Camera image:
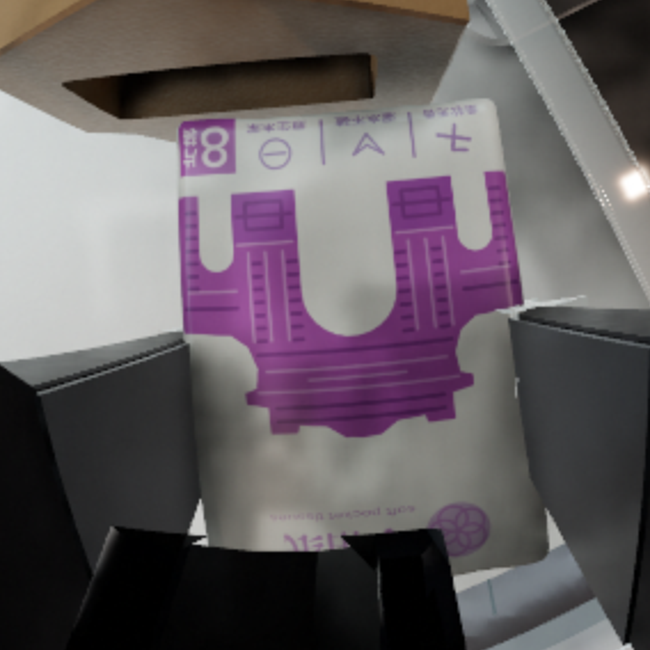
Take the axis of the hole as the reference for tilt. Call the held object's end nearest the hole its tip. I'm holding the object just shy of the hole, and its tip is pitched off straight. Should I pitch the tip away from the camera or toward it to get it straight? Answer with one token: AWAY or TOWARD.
TOWARD
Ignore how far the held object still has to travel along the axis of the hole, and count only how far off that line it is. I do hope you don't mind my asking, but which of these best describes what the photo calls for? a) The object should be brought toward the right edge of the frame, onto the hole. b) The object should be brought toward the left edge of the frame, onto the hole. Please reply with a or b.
b
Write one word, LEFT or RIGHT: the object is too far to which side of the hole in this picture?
RIGHT
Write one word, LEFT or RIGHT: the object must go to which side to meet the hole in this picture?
LEFT
